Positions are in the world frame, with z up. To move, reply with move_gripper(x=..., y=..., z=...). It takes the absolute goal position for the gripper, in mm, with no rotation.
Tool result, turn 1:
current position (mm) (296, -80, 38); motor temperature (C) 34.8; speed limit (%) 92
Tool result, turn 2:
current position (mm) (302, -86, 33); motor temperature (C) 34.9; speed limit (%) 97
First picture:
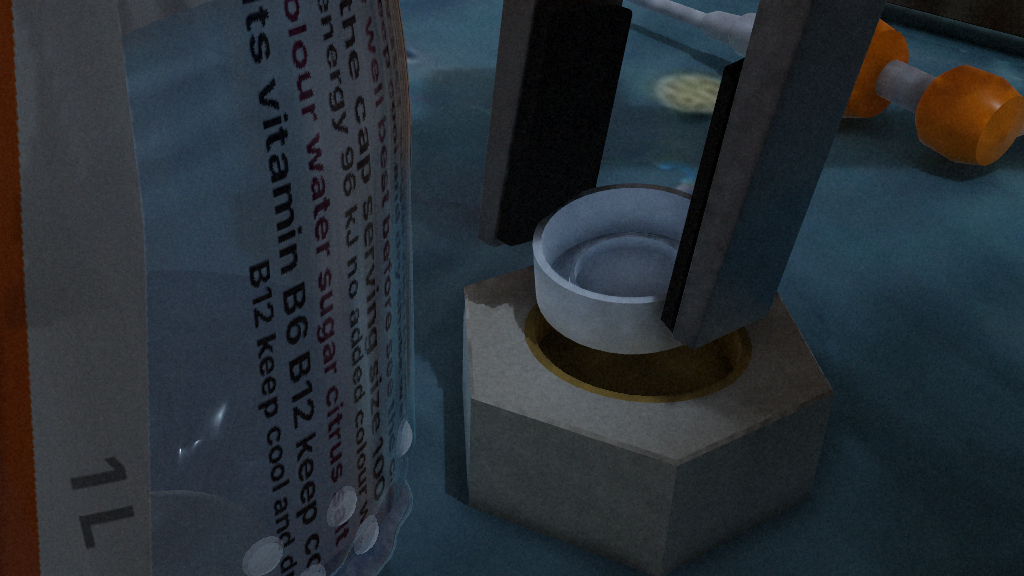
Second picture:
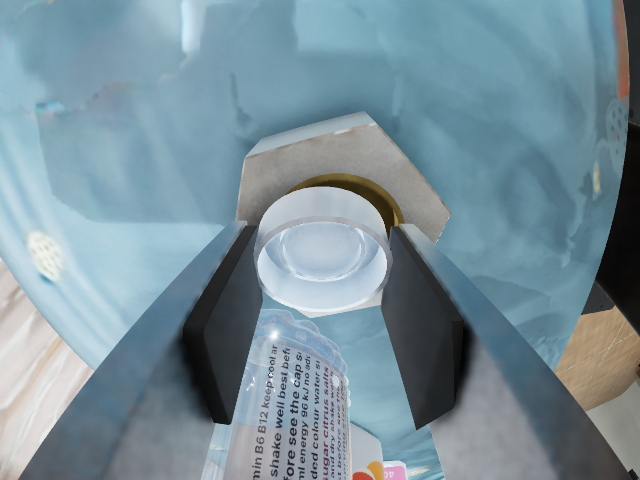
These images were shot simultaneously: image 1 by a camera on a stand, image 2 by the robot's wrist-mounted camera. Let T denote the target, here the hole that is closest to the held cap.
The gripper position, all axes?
(302, -86, 33)

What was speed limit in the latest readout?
97%
